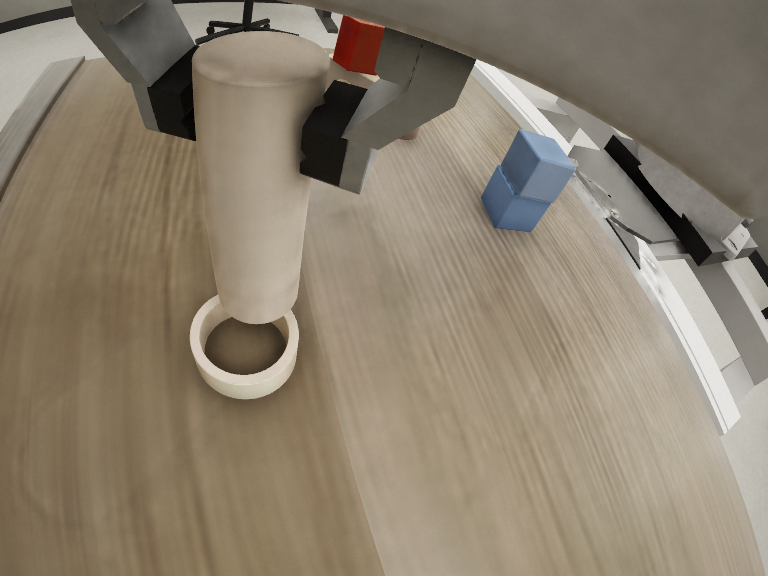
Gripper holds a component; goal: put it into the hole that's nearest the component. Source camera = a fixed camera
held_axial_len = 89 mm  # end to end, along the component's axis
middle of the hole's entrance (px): (244, 333)
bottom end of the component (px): (258, 290)
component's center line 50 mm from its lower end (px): (257, 186)
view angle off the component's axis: 34 degrees
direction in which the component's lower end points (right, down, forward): [-0.24, 0.56, 0.79]
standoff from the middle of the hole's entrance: 7 mm
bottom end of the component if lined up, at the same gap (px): (243, 323)
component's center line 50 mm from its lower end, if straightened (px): (260, 182)
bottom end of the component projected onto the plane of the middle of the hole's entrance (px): (258, 300)

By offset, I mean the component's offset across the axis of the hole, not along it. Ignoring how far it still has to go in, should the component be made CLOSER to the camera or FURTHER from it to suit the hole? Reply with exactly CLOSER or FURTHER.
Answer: CLOSER

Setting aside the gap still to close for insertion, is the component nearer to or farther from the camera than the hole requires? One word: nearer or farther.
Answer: farther

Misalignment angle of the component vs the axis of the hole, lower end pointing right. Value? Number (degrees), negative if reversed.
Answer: 1

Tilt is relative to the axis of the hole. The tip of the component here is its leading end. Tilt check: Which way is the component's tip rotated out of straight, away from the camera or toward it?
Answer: The tip is rotated 2° away from the camera.

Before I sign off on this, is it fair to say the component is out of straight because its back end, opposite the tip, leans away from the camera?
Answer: No
